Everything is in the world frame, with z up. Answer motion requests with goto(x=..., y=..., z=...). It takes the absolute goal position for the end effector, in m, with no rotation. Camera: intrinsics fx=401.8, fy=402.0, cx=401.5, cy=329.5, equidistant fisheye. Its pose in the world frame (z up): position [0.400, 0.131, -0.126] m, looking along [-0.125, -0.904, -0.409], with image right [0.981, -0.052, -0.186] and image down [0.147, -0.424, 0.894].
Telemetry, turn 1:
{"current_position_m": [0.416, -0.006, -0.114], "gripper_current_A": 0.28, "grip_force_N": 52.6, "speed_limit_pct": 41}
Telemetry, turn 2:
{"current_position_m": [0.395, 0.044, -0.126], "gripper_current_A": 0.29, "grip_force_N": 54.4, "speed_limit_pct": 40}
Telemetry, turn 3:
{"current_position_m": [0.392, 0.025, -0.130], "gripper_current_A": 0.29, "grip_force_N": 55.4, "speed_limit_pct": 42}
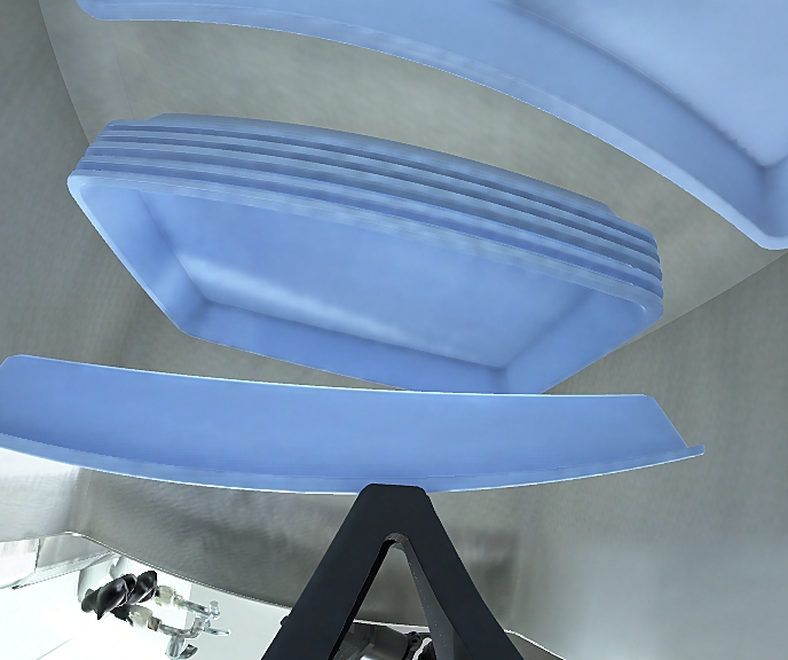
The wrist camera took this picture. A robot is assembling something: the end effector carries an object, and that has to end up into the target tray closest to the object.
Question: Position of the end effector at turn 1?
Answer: [0.416, -0.006, -0.114]

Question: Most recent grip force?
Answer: 55.4 N
